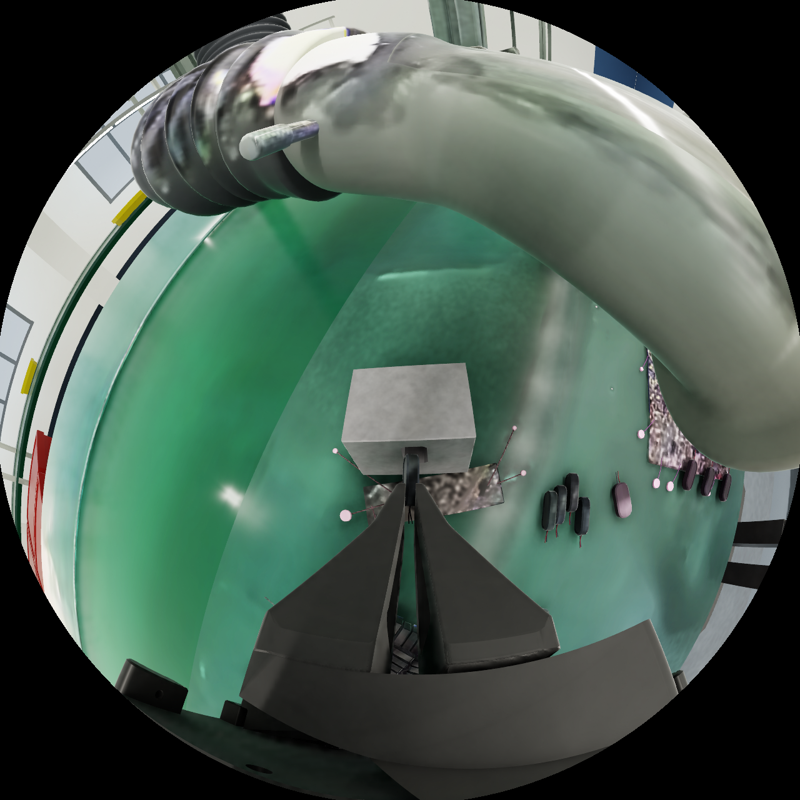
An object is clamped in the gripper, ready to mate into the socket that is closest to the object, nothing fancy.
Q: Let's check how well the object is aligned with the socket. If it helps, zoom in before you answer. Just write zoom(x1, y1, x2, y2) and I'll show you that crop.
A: zoom(340, 420, 480, 560)
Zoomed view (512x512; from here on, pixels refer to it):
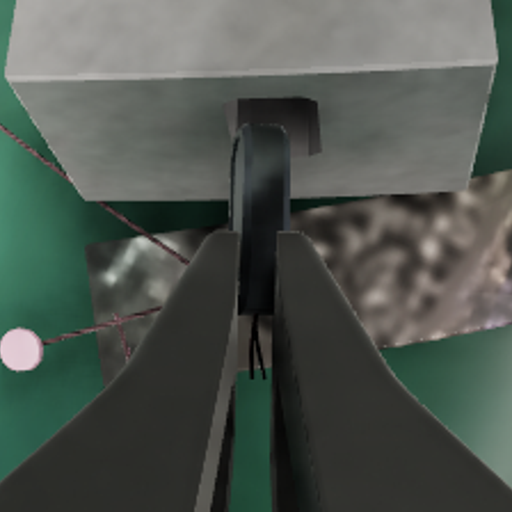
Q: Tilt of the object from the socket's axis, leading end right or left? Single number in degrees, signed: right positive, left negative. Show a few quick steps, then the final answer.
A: Leading end at (259, 125)
20 mm back along its center line: (256, 301)
If it were straight, that would be at (257, 295)
The difference has a component of 1.2 px left
At about 9.41 px/mm, that's 1.2 / 9.41 = 0.1 mm
Its back end leans asin(0.1 / 20) = 0° that way
Answer: 0
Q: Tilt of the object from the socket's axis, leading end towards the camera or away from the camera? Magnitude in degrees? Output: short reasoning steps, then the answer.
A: If it were straight, the object would be seen about 65° from end-on
It's seen about 76° from end-on
Its back end leans 76 - 65 = 11° away from the camera, so its leading end points towards the camera
Answer: Towards, 11 deg
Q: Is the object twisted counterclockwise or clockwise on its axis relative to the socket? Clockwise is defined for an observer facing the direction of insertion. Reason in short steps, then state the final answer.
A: Across its leading end, its midline runs from (237, 123) to (281, 126)
Matched to the socket, that would run from (237, 125) to (282, 125)
So it's rolled about 16° clockwise
Answer: Clockwise
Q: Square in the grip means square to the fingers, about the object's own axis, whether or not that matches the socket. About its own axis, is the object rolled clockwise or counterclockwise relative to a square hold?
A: Clockwise
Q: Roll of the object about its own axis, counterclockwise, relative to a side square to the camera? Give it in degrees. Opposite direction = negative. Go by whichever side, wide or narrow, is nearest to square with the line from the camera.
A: -11
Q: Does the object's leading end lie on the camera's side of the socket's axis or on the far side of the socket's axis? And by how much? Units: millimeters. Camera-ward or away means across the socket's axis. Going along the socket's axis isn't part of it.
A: Camera's side, 2.0 mm
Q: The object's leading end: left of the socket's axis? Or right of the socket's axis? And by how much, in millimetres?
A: Left, 1.7 mm
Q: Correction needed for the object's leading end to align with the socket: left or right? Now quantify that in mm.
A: Right, 1.7 mm
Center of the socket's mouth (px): (274, 129)
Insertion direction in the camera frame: [0.03, -0.80, 0.60]
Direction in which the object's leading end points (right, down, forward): [0.03, -0.91, 0.42]
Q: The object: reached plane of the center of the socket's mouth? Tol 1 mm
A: Yes
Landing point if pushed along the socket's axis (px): (259, 121)
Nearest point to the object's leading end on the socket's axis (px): (274, 132)
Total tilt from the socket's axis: 11 deg
